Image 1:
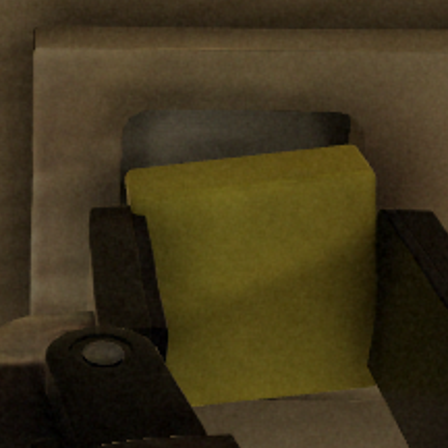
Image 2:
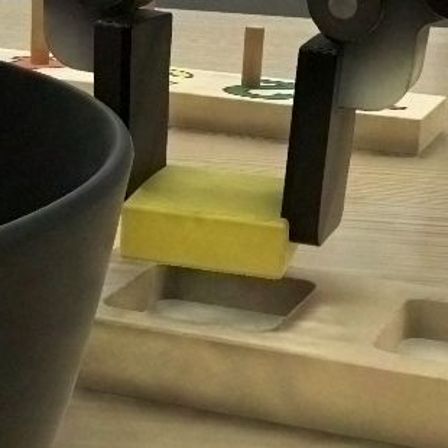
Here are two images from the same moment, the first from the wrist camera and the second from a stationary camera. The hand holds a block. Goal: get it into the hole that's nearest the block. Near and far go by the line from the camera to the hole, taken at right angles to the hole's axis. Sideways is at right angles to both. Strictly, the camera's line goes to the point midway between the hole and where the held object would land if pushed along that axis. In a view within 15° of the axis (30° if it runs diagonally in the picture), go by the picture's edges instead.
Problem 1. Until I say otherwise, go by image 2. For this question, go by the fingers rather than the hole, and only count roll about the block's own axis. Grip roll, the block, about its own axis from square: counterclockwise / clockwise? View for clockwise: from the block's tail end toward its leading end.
counterclockwise

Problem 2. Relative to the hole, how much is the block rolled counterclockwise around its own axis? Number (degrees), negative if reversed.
7

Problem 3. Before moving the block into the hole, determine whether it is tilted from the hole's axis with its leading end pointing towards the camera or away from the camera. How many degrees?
3° away

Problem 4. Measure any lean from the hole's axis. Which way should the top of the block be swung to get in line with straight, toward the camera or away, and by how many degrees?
Away from the camera, 3°

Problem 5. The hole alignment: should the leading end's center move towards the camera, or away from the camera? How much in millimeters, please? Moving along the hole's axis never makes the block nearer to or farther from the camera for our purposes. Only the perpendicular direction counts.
0 mm
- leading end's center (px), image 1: (246, 261)
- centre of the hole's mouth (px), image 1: (236, 233)
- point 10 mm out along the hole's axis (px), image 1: (246, 260)
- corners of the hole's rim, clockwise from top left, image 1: (122, 108), (368, 112), (342, 351), (113, 347)
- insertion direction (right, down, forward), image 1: [0.01, -0.35, 0.94]
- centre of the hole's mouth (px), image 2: (213, 292)
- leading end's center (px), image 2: (216, 246)
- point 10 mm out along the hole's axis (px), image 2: (216, 242)
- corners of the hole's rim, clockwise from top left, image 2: (95, 304), (164, 258), (321, 282), (269, 332)
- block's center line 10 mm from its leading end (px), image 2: (219, 195)
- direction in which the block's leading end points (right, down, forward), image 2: [-0.07, 0.93, 0.37]
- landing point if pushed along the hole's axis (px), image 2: (213, 293)
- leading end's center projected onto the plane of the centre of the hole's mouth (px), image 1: (236, 235)
